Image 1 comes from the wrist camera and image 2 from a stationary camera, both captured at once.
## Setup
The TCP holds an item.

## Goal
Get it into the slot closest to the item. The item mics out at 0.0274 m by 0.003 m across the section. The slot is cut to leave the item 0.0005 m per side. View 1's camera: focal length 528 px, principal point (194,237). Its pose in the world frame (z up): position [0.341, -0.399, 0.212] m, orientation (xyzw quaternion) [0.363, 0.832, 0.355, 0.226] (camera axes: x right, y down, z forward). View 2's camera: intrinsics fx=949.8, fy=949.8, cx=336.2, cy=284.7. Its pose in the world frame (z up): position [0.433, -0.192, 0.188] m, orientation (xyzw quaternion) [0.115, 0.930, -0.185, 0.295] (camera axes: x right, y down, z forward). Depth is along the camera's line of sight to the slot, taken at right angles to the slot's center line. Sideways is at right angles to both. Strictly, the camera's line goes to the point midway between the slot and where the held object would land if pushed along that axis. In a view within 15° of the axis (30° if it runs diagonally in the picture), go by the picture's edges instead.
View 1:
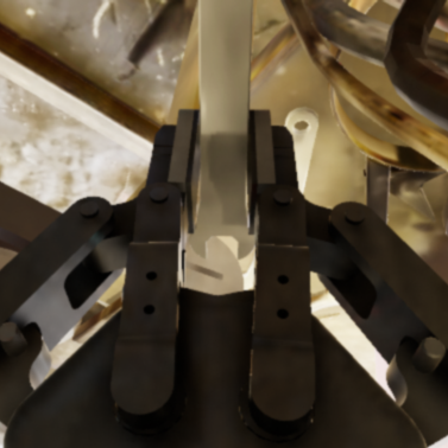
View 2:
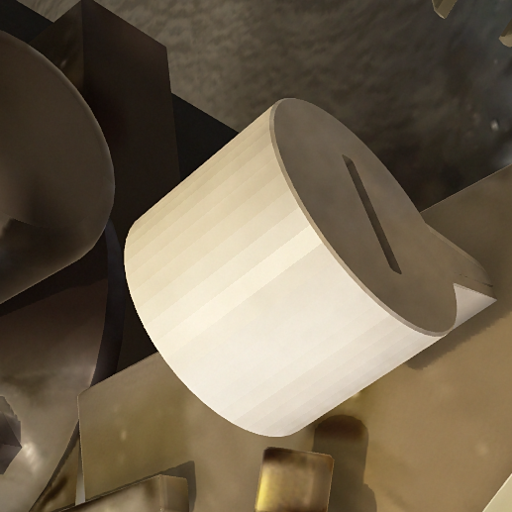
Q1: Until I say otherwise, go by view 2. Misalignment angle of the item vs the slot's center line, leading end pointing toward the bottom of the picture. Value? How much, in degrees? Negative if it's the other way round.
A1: 20
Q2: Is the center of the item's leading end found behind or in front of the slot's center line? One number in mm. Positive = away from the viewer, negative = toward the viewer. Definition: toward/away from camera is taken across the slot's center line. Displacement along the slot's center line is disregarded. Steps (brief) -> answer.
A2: View 2: leading end at (471,28), slot at (370,212)
View 1: leading end at (222,257), slot at (197,268)
Let g be the gap along the axis, d the offset away from view 2's camera, and s the offset downward in view 2
s ≈ -14.6 mm
In view 2 it looks 30.3 mm out along the axis: 0.95 g + 0.32 d + 0.01 s = 30.3
In view 1 it looks 4.8 mm across the axis (right is positive): -0.91 d + 0.42 s = 4.8
Solving: g = 36.1 mm, d = -12.0 mm
=> -12.0
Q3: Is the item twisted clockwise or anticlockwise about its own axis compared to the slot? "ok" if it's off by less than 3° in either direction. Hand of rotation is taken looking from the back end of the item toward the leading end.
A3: ok
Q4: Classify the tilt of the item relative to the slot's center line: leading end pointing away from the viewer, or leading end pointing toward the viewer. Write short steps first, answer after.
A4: If it were straight, the item would be seen about 82° from end-on
It's seen about 101° from end-on
Its back end leans 101 - 82 = 19° away from the viewer, so its leading end points toward the viewer
=> Toward
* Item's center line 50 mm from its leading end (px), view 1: (223,168)
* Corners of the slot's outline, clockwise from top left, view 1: (172,256), (223,274), (222,280), (171,262)
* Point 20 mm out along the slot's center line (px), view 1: (216,247)
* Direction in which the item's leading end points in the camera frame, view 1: [0.03, 0.66, 0.75]
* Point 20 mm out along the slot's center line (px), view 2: (455,149)
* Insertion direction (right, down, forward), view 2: [-0.75, 0.54, 0.39]
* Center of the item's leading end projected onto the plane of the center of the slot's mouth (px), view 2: (304,161)
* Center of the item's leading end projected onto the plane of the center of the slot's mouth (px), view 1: (186,297)
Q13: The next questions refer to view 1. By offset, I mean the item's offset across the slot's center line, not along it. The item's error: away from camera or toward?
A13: Toward the camera.
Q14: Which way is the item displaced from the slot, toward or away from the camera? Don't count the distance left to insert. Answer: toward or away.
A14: toward
